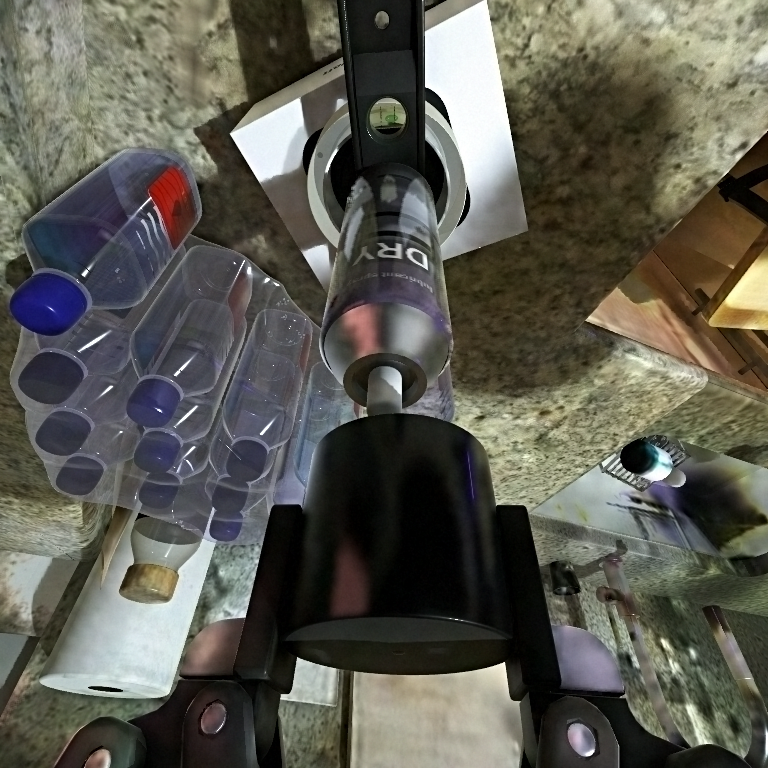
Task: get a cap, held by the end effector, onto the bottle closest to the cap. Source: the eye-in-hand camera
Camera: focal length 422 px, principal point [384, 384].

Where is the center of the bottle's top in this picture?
[384, 414]

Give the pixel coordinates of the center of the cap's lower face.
[399, 469]

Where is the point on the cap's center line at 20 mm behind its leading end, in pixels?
[399, 535]

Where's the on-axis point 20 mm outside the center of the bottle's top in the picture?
[382, 465]

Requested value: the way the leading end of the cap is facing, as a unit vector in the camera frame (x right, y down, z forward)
[0.03, -0.72, 0.70]

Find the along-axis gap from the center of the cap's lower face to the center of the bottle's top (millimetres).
22.2

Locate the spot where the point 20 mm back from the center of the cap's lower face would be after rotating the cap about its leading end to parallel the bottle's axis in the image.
[399, 535]

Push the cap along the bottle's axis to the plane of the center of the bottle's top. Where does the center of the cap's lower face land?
[399, 411]

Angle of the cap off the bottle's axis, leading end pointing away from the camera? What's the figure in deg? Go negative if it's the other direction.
0.6

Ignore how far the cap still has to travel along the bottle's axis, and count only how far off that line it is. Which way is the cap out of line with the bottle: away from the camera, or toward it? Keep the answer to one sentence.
It is out of line toward the camera.

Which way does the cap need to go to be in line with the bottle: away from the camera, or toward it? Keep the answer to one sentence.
It needs to go away from the camera.
